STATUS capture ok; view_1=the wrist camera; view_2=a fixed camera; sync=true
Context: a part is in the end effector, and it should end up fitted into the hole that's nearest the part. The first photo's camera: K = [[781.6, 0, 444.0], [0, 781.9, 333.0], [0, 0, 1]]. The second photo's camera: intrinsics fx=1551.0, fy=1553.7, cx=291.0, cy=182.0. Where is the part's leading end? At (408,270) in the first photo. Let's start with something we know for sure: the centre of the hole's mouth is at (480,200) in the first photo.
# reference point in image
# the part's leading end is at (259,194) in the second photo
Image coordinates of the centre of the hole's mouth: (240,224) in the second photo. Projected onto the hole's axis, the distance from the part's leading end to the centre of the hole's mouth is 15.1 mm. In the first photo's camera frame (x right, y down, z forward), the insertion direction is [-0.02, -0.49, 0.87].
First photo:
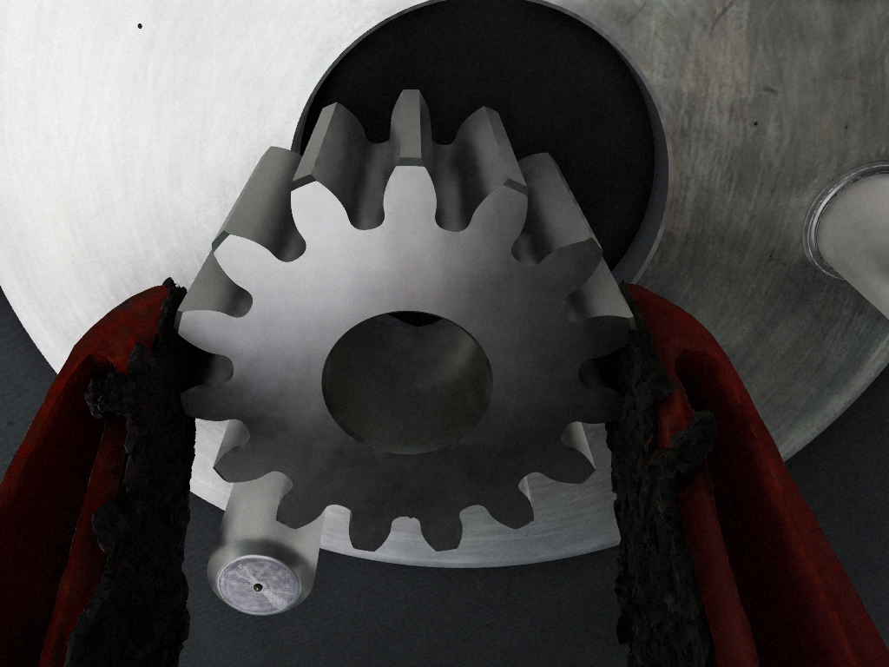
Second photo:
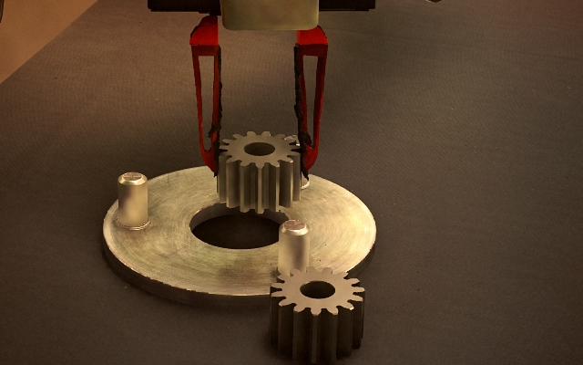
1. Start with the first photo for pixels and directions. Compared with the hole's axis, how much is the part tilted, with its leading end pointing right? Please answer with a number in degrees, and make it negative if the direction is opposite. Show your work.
Leading end at (408,270)
20 mm back along its center line: (408,357)
If it were straight, that would be at (405,357)
The difference has a component of 2.6 px right
At about 10.27 px/mm, that's 2.6 / 10.27 = 0.3 mm
Its rear end leans asin(0.3 / 20) = 1° that way, so its leading end points left
Answer: -1
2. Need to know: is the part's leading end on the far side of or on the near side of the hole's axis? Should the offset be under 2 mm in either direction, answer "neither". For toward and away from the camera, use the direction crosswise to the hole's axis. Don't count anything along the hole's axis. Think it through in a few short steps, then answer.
The first photo: leading end at (408,270), hole at (480,200)
The second photo: leading end at (259,194), hole at (240,224)
Let g be the gap along the axis, d the offset away from the first photo's camera, and s the offset to the right in the first photo
s ≈ -9.7 mm
In the first photo it looks 6.5 mm out along the axis: 0.35 g + 0.93 d + 0.12 s = 6.5
In the second photo it looks 15.0 mm out along the axis: 0.88 g + 0.47 d - 0.05 s = 15.0
Solving: g = 15.1 mm, d = 2.5 mm
Answer: far side
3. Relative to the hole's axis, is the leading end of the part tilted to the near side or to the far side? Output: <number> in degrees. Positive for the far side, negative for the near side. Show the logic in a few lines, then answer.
Leading end at (408,270)
20 mm back along its center line: (408,357)
If it were straight, that would be at (405,357)
The difference has a component of 0.0 px to the near side
At about 8.82 px/mm, that's 0.0 / 8.82 = 0.0 mm
Its rear end leans asin(0.0 / 20) = 0° that way
Answer: 0
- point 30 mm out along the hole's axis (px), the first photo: (499,302)
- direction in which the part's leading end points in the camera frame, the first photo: [-0.03, -0.49, 0.87]
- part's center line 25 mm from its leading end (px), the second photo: (259,149)
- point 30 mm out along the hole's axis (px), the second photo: (240,170)
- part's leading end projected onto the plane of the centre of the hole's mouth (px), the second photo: (258,220)
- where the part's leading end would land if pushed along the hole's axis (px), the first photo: (410,223)
